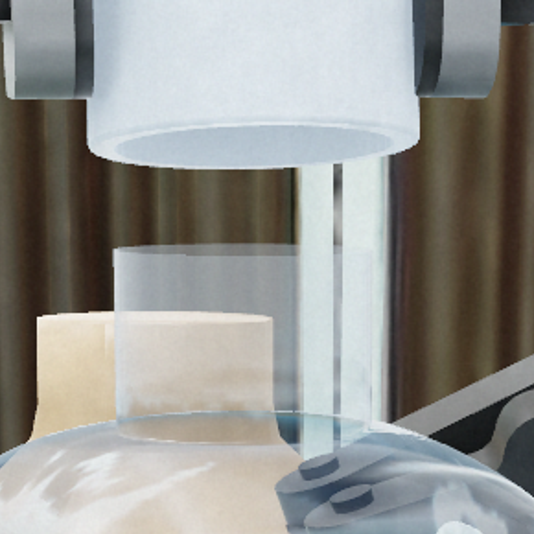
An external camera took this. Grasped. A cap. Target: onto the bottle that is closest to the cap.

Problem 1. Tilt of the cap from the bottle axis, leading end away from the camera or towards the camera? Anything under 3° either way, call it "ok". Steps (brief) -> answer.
If it were straight, the cap would be seen about 90° from end-on
It's seen about 98° from end-on
Its tail end leans 98 - 90 = 8° away from the camera, so its leading end points towards the camera
So: Towards
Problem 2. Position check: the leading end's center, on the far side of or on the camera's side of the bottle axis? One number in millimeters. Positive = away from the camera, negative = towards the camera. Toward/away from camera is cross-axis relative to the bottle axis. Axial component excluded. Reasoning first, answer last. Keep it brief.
Leading end at (254, 147), bottle at (242, 425)
Gap along the axis ≈ 25.7 mm
Pushed straight on, it lands at (255, 435)
Its miss has a component of 10.6 px towards the camera
Scale that way ≈ 1.32 px/mm
Offset = 10.6 / 1.32 = 8.0 mm
So: -8.0
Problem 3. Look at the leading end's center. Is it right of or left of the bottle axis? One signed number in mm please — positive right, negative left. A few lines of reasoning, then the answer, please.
Leading end at (254, 147), bottle at (242, 425)
Gap along the axis ≈ 25.7 mm
Pushed straight on, it lands at (255, 435)
Its miss has a component of 12.8 px right
Scale that way ≈ 10.84 px/mm
Offset = 12.8 / 10.84 = 1.2 mm
So: +1.2
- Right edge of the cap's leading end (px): (419, 143)
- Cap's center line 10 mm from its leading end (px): (250, 33)
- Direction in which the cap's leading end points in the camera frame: [0.03, 1.00, 0.03]
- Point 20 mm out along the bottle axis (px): (241, 210)
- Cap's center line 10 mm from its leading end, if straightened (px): (253, 31)
